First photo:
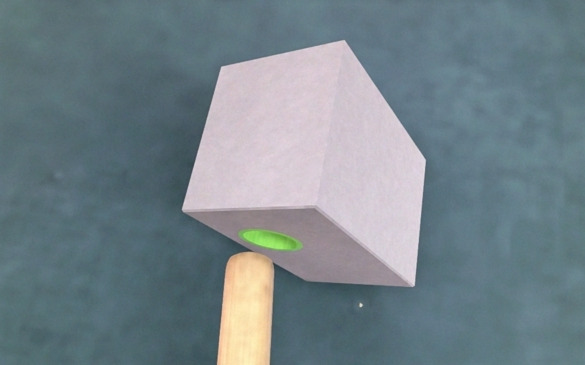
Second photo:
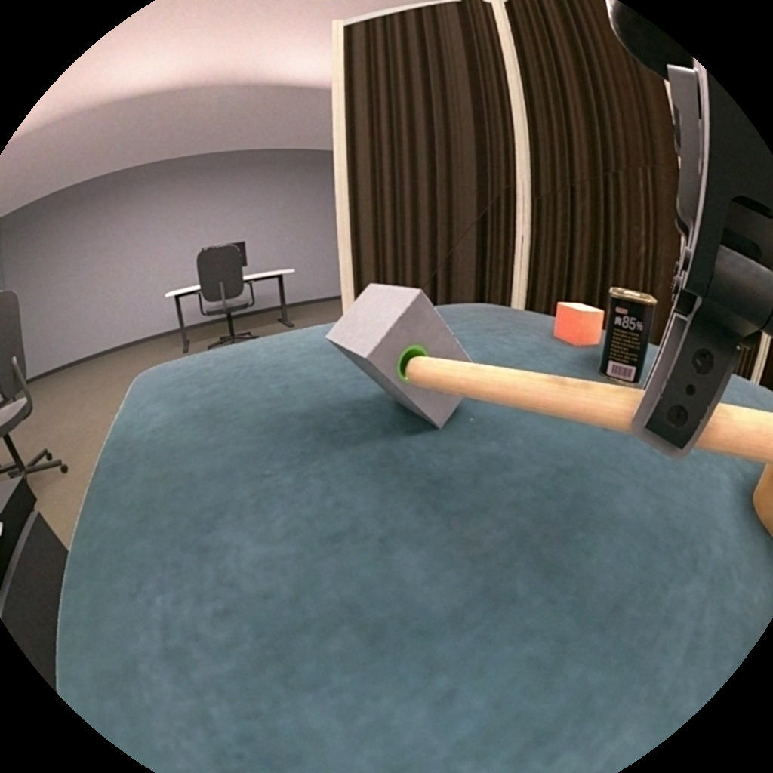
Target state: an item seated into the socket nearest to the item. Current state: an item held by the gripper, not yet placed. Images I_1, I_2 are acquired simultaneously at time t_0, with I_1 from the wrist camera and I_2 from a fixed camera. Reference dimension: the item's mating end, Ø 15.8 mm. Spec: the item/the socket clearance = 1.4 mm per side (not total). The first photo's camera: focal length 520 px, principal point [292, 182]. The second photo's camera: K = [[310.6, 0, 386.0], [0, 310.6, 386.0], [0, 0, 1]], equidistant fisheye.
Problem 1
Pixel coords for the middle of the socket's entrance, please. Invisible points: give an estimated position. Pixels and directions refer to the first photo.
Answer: [270, 240]
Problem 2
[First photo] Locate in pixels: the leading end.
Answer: [251, 256]
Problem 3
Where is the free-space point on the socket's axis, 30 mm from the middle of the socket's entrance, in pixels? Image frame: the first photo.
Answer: [251, 332]
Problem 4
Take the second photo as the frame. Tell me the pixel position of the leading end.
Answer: [413, 370]
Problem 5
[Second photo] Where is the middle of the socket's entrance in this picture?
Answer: [413, 364]
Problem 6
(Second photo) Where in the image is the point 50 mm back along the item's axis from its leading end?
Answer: [494, 383]
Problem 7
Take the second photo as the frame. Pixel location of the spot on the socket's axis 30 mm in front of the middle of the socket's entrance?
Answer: [451, 381]
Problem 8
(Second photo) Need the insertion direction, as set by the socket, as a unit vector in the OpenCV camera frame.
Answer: [-0.54, -0.33, 0.77]
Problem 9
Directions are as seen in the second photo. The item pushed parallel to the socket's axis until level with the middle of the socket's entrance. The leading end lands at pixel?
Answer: [406, 366]
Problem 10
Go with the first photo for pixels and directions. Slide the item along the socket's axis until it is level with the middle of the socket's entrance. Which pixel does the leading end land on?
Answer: [255, 237]
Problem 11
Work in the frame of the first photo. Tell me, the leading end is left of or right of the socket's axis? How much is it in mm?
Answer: Left, 5.1 mm
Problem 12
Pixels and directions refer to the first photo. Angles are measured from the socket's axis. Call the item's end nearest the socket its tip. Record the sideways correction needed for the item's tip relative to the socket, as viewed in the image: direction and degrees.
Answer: Right, 7°
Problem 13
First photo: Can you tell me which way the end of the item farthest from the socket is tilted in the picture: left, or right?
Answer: Right
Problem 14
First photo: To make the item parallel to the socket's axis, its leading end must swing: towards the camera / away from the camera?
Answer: Towards
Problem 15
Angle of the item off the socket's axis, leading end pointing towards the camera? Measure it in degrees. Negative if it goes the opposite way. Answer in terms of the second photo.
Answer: 1
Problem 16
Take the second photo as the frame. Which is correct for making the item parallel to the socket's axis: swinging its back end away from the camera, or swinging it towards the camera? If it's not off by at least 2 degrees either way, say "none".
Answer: none
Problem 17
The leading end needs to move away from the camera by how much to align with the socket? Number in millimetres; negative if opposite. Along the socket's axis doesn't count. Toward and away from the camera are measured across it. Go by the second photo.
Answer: 4.3
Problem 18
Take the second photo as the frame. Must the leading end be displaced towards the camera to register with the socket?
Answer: No
